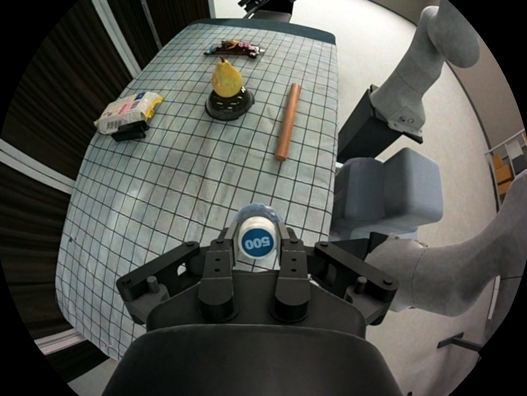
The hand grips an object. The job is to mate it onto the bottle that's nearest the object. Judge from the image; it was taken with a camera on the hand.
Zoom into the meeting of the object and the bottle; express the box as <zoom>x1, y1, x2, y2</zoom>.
<zoom>200, 190, 300, 290</zoom>
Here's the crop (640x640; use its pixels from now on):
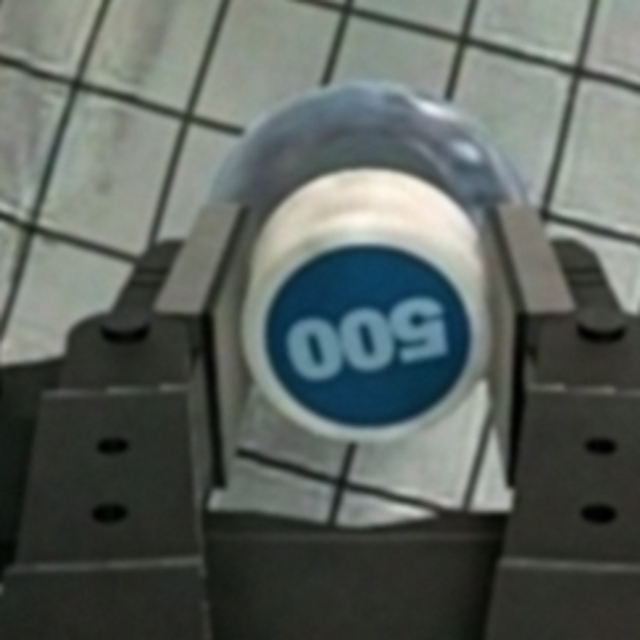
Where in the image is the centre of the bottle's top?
[369, 221]
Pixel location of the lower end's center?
[368, 281]
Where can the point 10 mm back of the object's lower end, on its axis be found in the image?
[368, 314]
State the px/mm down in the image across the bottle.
7.0
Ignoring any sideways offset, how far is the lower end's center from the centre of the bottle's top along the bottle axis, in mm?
Hard to tell from nearly end-on: probably 4 to 21 mm. A side view would settle it.
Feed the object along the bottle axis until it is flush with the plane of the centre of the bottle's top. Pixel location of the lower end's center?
[368, 286]
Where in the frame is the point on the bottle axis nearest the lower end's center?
[369, 213]
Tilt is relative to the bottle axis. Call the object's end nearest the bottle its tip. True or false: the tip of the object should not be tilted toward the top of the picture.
True
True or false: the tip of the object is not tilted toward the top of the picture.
False
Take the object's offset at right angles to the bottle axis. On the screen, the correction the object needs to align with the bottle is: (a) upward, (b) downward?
(a) upward
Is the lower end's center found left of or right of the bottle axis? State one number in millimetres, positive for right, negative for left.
-0.1
